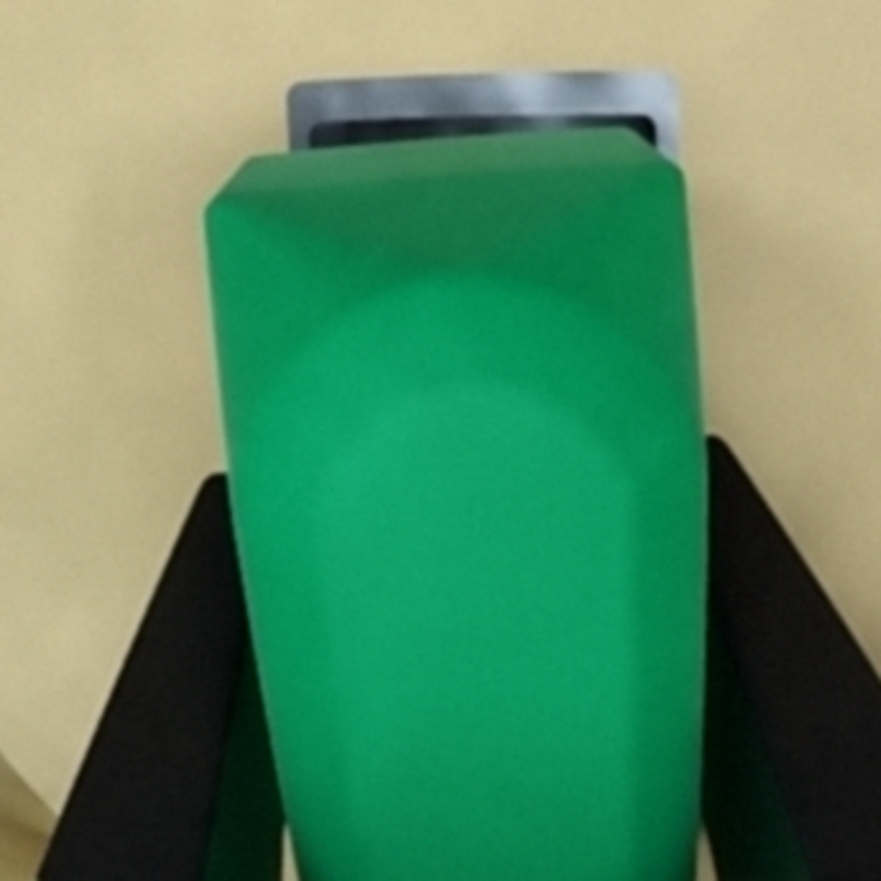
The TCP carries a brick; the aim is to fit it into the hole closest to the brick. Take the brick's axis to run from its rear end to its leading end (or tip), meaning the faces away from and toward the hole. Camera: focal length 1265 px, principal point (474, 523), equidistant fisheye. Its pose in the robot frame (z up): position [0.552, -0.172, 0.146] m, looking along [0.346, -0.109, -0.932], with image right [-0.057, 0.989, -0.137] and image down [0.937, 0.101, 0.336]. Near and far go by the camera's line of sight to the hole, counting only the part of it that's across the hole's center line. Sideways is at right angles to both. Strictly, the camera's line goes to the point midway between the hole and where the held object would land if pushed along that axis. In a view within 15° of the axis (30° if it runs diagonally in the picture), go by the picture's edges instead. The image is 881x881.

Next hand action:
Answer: Tilt the brick's rear end 12 degrees left, pivoting on its leading end. Then push it straight in.

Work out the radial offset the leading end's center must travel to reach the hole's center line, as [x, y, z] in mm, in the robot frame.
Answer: [-0.3, -0.4, 0.0]

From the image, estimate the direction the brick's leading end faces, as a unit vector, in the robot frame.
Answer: [-0.08, -0.19, -0.98]

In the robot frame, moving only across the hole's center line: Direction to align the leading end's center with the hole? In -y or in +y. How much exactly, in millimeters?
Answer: -y, 0.4 mm
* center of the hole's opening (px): (488, 448)
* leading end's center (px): (466, 509)
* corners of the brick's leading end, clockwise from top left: (237, 157), (637, 125), (647, 788), (330, 815)
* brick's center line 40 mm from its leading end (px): (493, 787)
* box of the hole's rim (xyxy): [307, 113, 656, 743]
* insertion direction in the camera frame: [0.14, -0.34, 0.93]
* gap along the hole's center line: 17.6 mm
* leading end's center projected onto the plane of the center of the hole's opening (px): (491, 451)
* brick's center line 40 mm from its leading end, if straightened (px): (367, 733)
